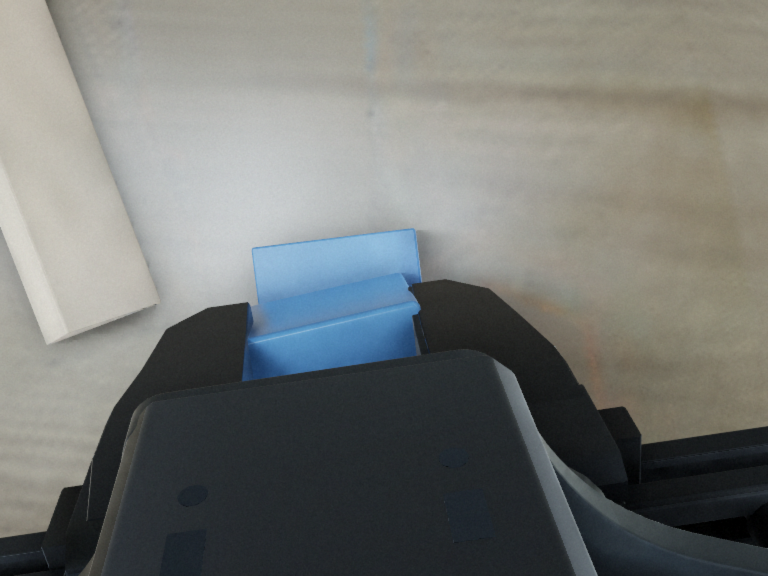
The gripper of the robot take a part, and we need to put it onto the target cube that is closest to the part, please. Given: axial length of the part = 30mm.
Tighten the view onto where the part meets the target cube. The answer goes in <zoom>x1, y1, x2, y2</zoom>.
<zoom>140, 146, 570, 576</zoom>
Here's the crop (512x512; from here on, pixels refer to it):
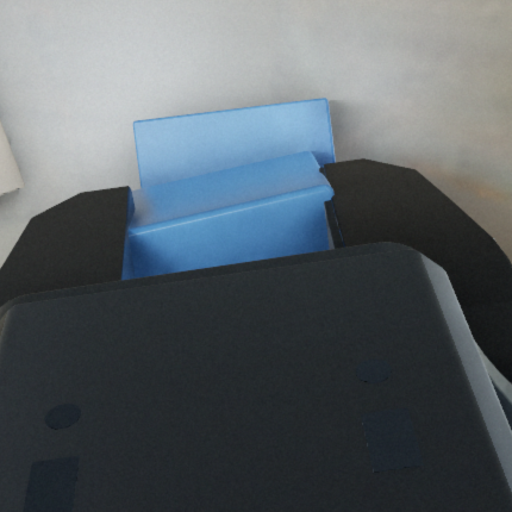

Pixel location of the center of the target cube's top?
(241, 209)

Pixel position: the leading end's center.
(241, 264)

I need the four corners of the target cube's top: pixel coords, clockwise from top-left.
(131, 120), (328, 96), (352, 299), (157, 321)

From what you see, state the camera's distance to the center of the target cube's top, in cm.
15.5 cm

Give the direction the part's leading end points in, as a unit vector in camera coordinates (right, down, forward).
[-0.06, -0.15, 0.99]

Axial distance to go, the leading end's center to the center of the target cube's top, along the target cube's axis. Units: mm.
Hard to tell from nearly end-on: about 1 to 17 mm. A side view would settle it.

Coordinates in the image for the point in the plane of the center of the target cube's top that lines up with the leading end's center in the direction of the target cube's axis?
(243, 261)

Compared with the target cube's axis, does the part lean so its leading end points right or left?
left

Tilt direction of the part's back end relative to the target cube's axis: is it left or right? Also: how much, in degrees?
right, 6°

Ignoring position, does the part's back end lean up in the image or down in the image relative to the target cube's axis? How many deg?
down, 5°

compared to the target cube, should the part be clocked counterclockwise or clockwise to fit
clockwise

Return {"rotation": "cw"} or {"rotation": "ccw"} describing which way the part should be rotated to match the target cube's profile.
{"rotation": "cw"}

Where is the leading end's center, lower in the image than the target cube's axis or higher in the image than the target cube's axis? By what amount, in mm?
lower, 7.6 mm

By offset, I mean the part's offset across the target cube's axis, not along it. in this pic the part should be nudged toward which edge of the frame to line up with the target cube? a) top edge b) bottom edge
a
